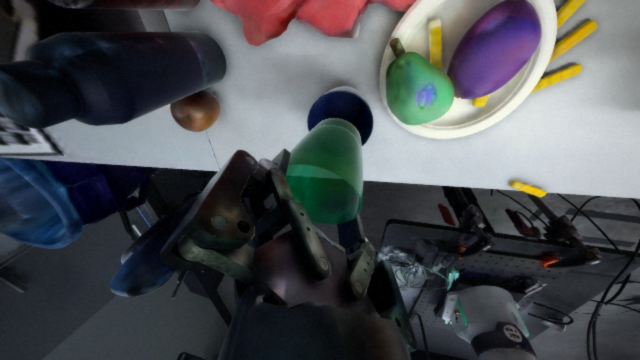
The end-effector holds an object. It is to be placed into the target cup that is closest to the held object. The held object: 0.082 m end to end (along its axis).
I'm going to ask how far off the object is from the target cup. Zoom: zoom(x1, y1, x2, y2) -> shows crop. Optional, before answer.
zoom(240, 0, 440, 200)
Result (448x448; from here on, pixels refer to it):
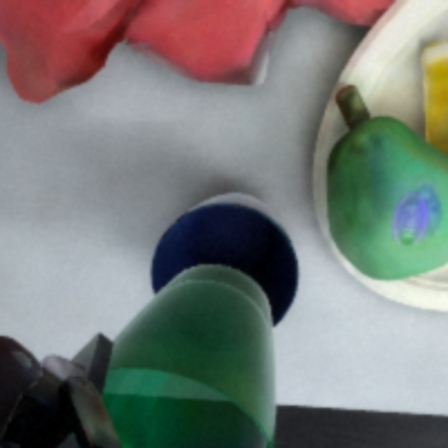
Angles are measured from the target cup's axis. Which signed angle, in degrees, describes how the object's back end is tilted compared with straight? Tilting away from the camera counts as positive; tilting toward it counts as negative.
+14°
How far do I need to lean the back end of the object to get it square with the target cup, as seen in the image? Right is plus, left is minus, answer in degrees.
3°
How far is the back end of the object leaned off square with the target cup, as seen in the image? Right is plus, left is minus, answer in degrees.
-3°
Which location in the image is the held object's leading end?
(217, 310)
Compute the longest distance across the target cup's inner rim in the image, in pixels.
142 px
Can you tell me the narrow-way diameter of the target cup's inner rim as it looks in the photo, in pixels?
136 px
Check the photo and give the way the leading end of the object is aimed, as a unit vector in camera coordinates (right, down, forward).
[0.26, -0.73, 0.63]
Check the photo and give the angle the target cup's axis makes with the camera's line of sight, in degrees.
22°
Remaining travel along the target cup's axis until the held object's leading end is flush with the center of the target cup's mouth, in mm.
Can't tell exactly from this far: roughly 23 to 51 mm. A closer look would help.
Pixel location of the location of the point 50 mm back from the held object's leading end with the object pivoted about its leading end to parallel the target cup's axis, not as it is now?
(203, 364)
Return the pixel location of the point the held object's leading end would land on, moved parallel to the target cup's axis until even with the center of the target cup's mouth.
(224, 280)
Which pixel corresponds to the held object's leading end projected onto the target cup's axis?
(215, 309)
